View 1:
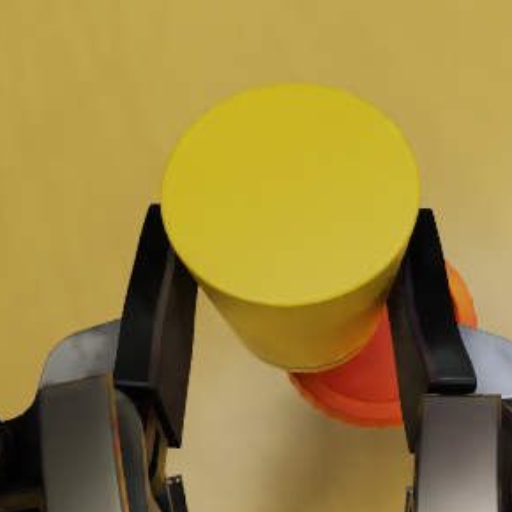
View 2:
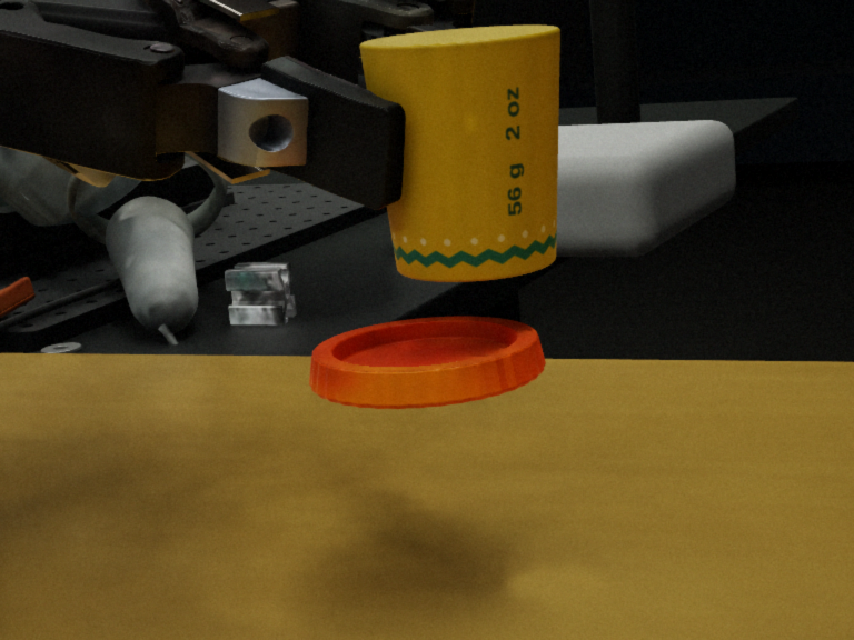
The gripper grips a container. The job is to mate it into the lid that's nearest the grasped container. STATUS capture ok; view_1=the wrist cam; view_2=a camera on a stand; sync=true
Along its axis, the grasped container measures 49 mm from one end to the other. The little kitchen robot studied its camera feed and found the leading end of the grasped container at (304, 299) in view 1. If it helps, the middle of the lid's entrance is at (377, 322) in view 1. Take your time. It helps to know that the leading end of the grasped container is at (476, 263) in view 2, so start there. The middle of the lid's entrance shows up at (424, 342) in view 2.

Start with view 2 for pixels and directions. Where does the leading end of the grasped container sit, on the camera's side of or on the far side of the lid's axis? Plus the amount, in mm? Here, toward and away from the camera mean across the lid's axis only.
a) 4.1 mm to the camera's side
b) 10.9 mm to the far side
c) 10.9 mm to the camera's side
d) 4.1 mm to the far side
b
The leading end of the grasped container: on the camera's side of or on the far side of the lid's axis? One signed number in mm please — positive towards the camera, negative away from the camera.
-10.9
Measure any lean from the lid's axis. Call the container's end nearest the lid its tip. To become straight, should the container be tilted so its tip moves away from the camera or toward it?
It should be tilted so its tip moves toward the camera.
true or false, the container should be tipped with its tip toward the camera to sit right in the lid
true
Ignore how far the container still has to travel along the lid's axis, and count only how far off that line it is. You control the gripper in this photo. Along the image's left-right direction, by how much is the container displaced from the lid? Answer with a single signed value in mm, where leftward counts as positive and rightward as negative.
-12.5 mm
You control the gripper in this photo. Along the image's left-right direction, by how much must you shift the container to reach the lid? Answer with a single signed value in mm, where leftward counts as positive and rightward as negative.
+12.5 mm
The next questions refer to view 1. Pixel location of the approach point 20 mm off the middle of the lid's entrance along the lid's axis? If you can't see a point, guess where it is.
(380, 292)
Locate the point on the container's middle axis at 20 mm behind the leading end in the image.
(299, 260)
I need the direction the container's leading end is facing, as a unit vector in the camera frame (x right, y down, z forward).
[-0.02, 0.59, 0.81]
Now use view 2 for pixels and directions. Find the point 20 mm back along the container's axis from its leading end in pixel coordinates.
(469, 172)
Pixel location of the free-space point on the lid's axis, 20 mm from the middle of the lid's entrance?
(416, 249)
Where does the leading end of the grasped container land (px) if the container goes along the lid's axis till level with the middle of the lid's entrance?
(481, 325)
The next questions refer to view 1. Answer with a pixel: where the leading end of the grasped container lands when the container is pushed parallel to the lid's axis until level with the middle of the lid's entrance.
(308, 319)
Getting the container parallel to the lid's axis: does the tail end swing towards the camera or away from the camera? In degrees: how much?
1° towards
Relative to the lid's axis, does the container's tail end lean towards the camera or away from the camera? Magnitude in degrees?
1° away
